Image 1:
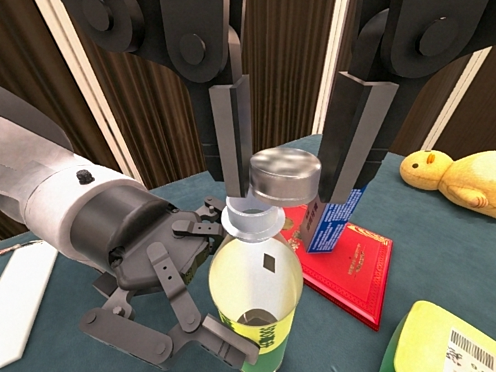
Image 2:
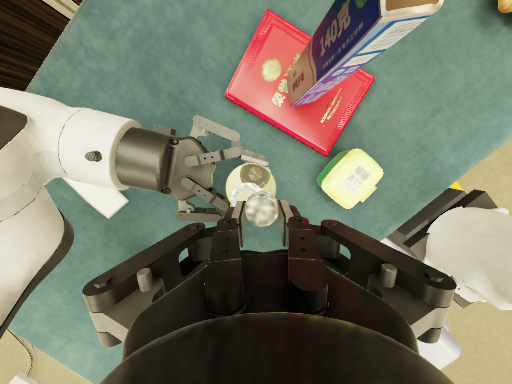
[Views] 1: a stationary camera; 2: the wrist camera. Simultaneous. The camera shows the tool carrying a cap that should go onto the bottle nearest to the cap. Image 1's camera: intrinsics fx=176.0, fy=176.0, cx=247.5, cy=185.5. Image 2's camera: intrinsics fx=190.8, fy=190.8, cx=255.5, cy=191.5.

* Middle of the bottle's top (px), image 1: (252, 197)
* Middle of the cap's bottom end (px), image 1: (282, 186)
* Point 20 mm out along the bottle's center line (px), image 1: (251, 158)
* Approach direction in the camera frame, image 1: [0.04, 0.82, 0.57]
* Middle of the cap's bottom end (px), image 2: (261, 206)
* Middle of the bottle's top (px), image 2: (246, 202)
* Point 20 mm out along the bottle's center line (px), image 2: (245, 208)
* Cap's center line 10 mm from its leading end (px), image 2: (261, 210)
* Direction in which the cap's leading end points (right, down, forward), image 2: [0.02, -0.19, 0.98]
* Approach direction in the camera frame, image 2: [0.02, -0.22, 0.98]
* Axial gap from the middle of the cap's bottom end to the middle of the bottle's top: 9 mm
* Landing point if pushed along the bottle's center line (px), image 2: (261, 204)
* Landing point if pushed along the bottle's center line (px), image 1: (280, 202)

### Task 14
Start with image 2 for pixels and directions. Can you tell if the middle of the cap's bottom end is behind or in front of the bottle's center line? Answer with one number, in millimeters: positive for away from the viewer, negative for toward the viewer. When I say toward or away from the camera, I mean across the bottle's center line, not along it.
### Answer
0

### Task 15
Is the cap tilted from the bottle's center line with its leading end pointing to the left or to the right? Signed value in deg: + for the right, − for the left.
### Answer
0

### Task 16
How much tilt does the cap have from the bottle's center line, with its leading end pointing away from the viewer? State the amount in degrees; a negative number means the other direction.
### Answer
+2

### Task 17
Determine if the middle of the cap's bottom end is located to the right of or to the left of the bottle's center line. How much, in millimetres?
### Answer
Right, 13 mm
